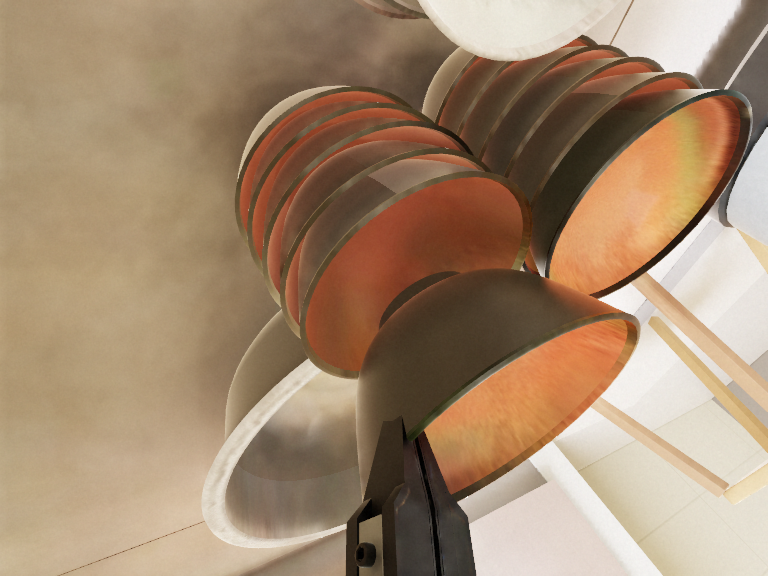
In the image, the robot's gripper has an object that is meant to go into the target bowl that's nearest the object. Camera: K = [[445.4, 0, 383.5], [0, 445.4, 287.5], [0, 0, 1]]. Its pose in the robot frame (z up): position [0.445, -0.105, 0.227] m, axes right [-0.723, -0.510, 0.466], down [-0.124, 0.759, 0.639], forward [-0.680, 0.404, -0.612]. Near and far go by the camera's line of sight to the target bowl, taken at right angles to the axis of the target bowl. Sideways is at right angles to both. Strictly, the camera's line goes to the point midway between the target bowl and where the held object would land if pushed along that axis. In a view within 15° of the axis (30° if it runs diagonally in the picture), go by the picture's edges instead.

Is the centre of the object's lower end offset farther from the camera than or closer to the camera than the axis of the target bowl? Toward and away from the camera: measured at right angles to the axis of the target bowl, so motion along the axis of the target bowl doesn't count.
Farther
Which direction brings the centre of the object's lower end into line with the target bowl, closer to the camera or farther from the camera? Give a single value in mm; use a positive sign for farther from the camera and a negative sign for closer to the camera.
-5.2
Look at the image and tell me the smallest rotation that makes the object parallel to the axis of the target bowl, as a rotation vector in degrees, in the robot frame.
[2, -1, 0]
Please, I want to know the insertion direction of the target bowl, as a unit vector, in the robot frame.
[0.00, 0.00, -1.00]
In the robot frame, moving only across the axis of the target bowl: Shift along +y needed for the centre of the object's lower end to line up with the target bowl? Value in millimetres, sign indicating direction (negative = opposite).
-7.1
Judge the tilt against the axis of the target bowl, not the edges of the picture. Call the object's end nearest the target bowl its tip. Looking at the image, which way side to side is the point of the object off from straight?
Right
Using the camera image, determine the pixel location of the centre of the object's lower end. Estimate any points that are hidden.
[426, 311]
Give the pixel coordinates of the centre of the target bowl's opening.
[425, 291]
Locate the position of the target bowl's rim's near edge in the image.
[369, 219]
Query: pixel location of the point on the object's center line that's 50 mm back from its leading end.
[487, 397]
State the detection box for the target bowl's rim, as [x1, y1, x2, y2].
[306, 177, 528, 376]
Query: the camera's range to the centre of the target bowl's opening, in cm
20.9 cm
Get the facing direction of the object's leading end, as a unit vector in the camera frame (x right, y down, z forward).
[-0.44, -0.66, 0.61]
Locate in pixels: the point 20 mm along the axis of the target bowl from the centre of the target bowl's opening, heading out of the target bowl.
[449, 320]
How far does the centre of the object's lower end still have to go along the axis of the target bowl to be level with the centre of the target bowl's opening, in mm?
5.5 mm
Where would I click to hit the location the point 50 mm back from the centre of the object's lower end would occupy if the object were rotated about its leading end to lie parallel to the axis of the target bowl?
[491, 394]
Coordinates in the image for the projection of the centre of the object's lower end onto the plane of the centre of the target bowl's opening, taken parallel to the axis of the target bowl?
[420, 303]
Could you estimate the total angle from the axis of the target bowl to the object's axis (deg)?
2°
